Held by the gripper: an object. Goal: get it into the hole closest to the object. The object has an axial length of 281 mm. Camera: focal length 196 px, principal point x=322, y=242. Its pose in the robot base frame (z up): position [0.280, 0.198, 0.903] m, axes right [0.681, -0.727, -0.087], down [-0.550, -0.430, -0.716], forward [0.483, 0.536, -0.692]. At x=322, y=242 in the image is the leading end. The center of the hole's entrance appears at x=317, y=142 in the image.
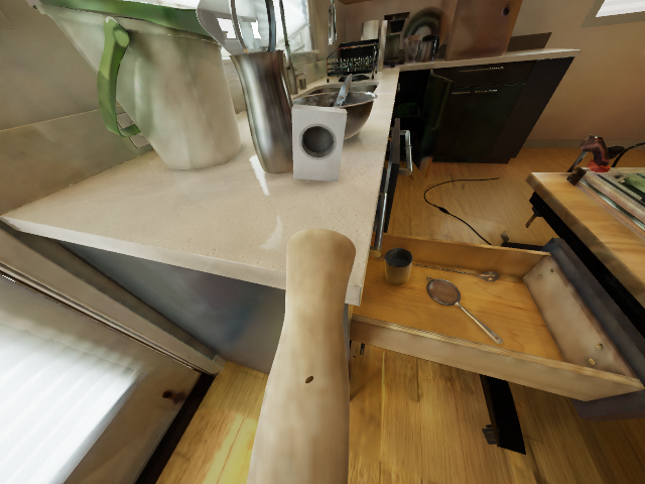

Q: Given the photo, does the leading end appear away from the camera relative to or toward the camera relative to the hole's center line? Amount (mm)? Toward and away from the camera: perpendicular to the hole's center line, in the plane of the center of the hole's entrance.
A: 1 mm away
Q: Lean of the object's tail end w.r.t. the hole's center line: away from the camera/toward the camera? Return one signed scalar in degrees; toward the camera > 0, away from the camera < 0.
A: -16
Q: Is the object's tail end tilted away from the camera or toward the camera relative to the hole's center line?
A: away
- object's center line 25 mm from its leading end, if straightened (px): x=322, y=272
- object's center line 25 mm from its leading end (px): x=318, y=277
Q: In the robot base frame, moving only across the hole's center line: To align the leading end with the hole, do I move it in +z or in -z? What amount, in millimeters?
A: 1 mm +z
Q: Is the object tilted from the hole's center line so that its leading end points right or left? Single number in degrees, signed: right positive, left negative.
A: 4
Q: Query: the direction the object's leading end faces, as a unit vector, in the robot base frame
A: [0.77, 0.58, 0.26]
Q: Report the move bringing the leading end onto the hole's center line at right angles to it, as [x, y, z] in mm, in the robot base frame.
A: [-4.6, 4.9, 1.4]
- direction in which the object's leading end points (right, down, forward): [0.08, -0.86, 0.51]
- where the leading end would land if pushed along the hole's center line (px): x=322, y=143
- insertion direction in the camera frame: [0.00, -0.70, 0.72]
